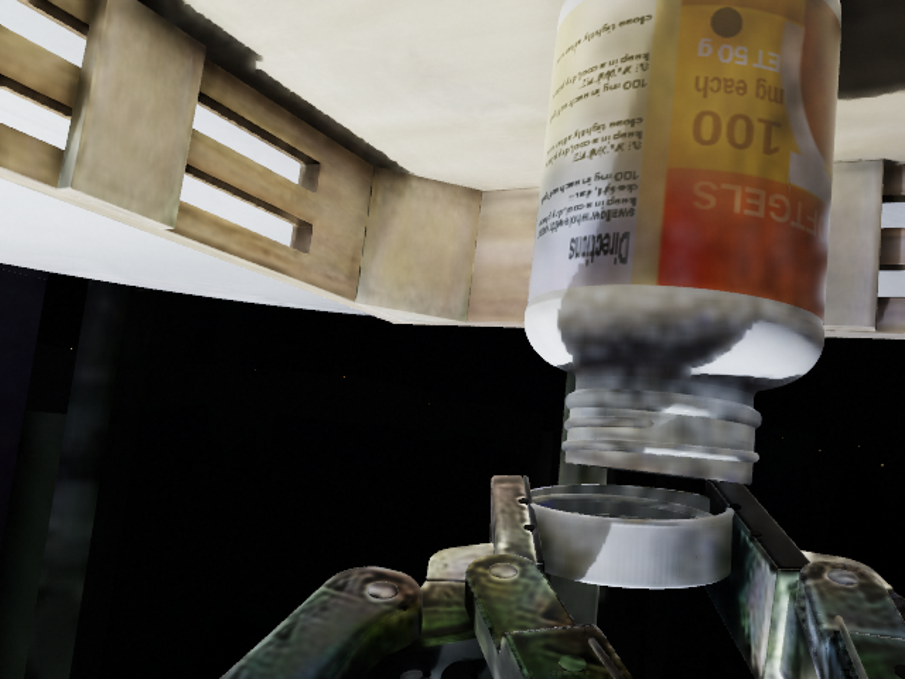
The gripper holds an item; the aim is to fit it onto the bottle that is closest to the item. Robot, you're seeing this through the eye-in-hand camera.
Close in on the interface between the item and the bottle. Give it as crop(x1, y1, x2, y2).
crop(430, 290, 810, 670)
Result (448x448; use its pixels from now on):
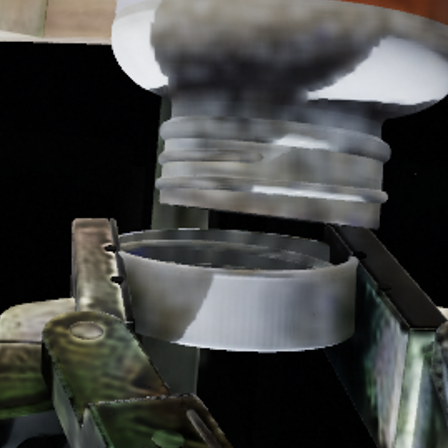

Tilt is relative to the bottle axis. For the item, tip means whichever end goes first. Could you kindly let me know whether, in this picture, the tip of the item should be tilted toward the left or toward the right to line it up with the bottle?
The tip should be tilted toward the right.

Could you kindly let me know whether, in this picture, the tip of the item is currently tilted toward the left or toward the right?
The tip is tilted toward the left.

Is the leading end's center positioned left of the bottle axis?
yes

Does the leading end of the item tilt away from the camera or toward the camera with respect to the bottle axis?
toward

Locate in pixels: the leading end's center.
(228, 247)

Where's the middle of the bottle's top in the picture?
(265, 216)

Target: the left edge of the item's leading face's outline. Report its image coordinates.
(107, 239)

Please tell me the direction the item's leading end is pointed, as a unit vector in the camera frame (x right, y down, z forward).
[0.02, -1.00, 0.03]

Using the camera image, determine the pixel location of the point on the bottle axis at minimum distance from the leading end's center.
(262, 252)
